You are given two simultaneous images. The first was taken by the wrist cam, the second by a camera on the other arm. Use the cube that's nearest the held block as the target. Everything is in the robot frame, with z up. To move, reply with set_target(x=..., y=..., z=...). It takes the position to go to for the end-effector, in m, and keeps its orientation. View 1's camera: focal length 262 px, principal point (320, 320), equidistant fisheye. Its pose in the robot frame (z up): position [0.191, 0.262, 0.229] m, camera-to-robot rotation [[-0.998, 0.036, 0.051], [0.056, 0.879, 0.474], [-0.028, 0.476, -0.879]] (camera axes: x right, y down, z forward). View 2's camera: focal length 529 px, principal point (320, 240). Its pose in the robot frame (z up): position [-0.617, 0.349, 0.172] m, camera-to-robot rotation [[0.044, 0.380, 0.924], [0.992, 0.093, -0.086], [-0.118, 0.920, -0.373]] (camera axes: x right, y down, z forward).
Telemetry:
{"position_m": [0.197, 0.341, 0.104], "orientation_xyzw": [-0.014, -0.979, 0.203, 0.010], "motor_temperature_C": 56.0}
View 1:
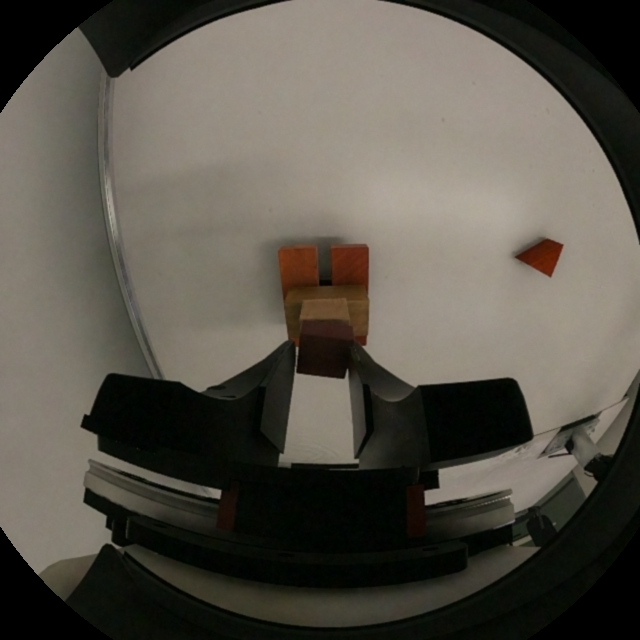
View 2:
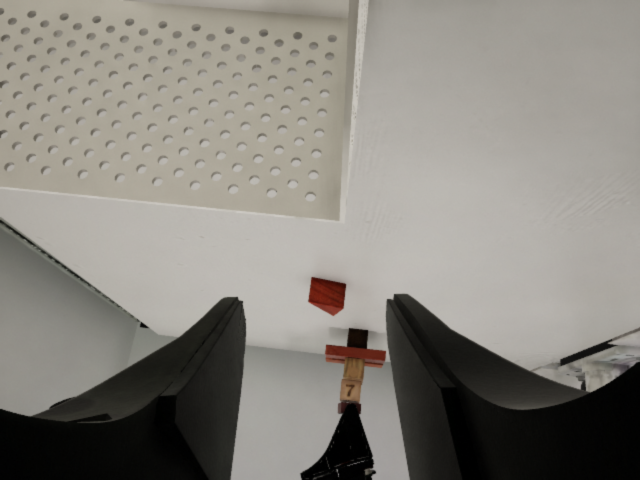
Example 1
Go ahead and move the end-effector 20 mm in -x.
set_target(x=0.177, y=0.341, z=0.104)
